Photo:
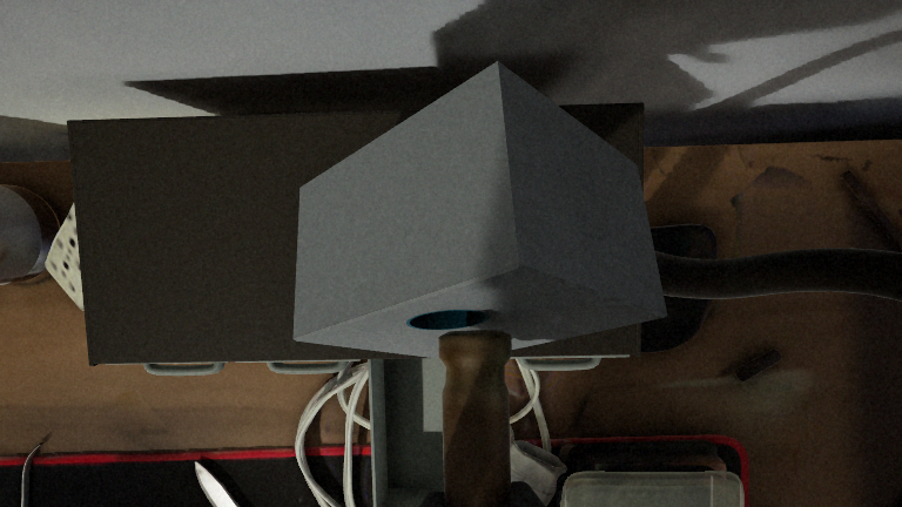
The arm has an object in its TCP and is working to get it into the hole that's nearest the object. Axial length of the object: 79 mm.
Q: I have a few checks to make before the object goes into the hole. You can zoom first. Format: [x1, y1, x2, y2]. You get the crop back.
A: [310, 227, 590, 507]
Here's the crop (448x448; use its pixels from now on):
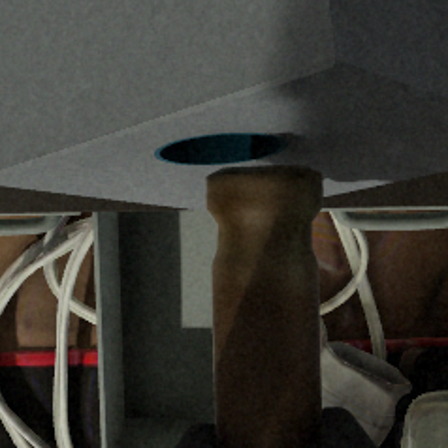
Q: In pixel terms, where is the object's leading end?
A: (263, 165)
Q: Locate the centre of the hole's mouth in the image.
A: (220, 150)
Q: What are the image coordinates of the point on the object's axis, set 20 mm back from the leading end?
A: (272, 330)
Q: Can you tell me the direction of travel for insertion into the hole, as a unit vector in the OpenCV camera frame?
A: [-0.06, -0.93, 0.35]
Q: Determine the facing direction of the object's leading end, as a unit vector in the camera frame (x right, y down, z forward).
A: [-0.05, -0.98, 0.17]
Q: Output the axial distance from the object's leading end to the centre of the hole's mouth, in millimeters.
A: 2.9
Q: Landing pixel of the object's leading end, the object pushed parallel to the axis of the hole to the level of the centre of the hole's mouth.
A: (261, 143)
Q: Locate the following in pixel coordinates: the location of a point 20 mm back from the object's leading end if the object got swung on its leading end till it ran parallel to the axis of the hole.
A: (275, 332)
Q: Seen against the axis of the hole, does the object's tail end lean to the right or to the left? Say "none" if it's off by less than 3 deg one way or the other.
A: none
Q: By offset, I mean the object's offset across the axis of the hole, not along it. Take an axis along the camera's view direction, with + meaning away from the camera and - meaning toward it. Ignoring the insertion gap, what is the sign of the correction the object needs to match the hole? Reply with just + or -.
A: +
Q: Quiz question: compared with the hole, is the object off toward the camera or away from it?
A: Toward it
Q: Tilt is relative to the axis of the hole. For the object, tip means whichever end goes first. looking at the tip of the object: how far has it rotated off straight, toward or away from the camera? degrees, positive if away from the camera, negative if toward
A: -10.8°
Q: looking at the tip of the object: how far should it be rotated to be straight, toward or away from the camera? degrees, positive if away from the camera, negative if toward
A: +10.8°
